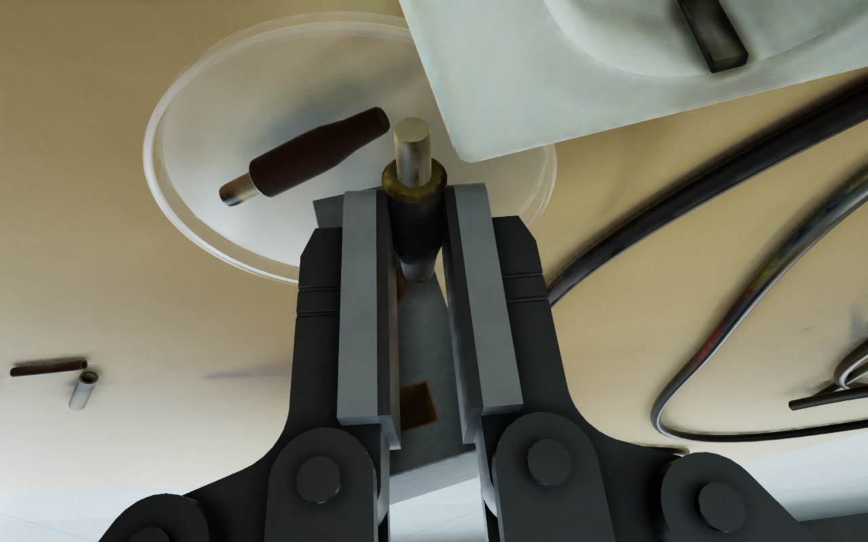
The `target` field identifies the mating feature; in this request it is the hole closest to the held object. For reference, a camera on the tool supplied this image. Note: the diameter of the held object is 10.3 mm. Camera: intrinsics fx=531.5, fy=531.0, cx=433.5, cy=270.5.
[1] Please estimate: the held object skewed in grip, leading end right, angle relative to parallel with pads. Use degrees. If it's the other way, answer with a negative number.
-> -1

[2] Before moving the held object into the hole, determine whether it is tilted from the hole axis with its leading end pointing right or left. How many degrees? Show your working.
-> Leading end at (418, 271)
30 mm back along its center line: (414, 168)
If it were straight, that would be at (417, 173)
The difference has a component of 3.3 px left
At about 6.5 px/mm, that's 3.3 / 6.5 = 0.5 mm
Its back end leans asin(0.5 / 30) = 1° that way, so its leading end points right
Answer: 1° right

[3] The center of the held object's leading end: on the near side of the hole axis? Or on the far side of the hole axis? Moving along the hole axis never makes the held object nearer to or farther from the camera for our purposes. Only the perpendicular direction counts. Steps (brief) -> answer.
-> Leading end at (418, 271), hole at (378, 286)
Gap along the axis ≈ 8.7 mm
Pushed straight in, it lands at (418, 291)
Its miss has a component of 7.8 px to the near side
Scale that way ≈ 4.07 px/mm
Offset = 7.8 / 4.07 = 1.9 mm
Answer: Near side
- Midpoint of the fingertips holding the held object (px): (418, 252)
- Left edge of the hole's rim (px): (353, 288)
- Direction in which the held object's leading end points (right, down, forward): [0.00, 0.53, 0.85]
